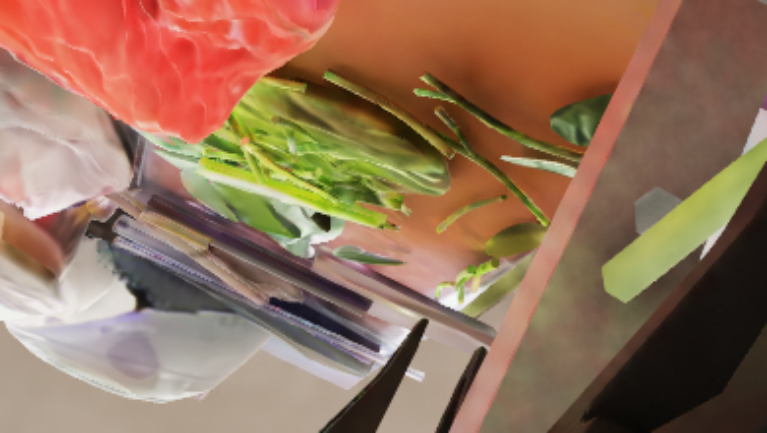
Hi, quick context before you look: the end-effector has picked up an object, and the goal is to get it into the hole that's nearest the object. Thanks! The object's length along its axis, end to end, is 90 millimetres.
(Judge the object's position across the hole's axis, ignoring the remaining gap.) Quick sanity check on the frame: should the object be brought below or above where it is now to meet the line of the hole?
Above
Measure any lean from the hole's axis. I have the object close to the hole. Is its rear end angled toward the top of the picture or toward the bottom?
Top
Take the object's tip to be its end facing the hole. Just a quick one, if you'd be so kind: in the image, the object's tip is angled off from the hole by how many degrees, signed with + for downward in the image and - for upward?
+12°
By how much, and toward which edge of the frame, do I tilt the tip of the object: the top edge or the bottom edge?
12° toward the top edge
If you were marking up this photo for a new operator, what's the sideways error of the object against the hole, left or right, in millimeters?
Left, 9.9 mm
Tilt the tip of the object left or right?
Right
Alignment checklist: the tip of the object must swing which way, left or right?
right
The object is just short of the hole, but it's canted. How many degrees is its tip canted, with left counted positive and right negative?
+14°
